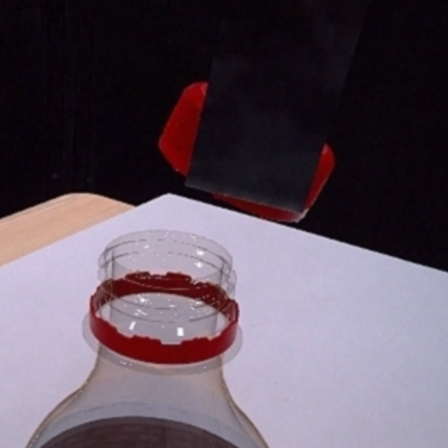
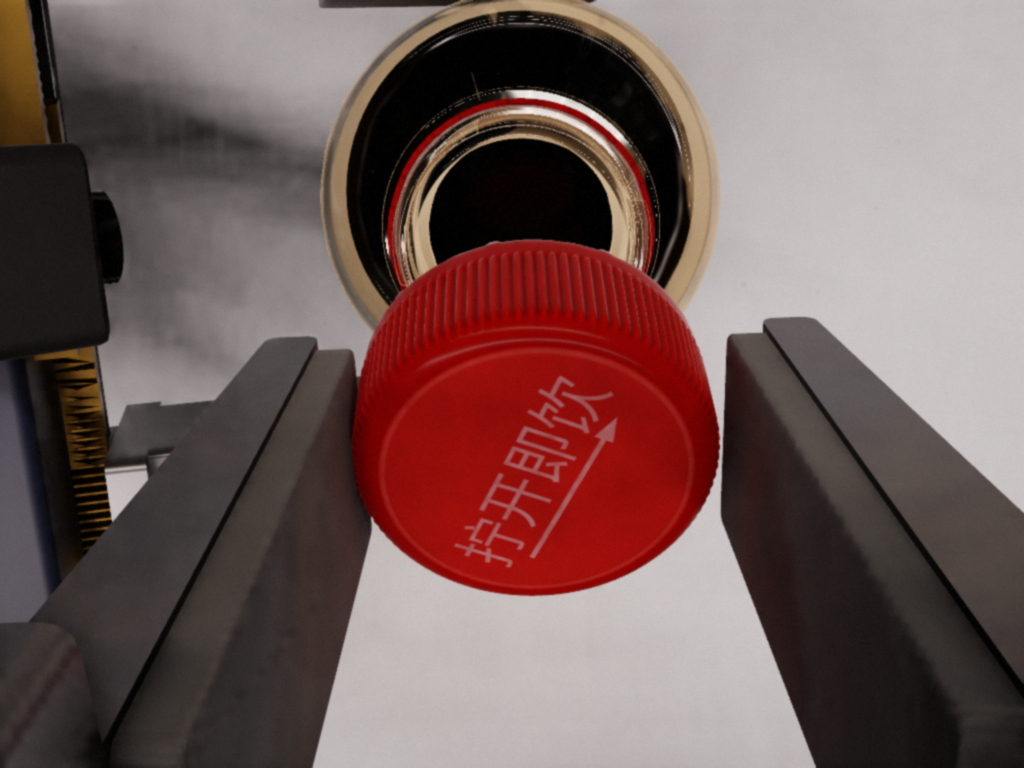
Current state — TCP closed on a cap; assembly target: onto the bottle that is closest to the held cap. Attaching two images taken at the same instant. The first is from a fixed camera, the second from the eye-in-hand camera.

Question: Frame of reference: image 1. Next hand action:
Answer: Tilt the cap's rear end 21° left, pivoting on its leading end. Move the cap 10.4 mm left. Then push it straight on.
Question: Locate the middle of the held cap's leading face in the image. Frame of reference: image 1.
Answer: (231, 177)
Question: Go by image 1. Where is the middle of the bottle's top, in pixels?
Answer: (168, 254)
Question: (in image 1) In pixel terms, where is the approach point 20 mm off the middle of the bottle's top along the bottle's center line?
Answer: (176, 155)
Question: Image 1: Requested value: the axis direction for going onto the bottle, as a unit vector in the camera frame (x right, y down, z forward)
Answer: [-0.04, 0.91, 0.41]
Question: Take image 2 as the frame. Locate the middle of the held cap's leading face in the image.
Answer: (531, 386)
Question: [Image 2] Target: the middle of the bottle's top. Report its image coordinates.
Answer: (521, 247)
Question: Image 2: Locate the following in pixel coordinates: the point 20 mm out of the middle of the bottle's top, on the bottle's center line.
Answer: (521, 276)
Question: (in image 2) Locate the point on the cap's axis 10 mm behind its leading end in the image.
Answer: (535, 458)
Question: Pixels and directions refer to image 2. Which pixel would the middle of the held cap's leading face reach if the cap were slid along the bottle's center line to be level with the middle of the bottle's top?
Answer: (530, 346)
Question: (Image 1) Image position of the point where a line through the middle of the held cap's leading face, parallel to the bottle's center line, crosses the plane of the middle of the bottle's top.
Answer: (221, 259)
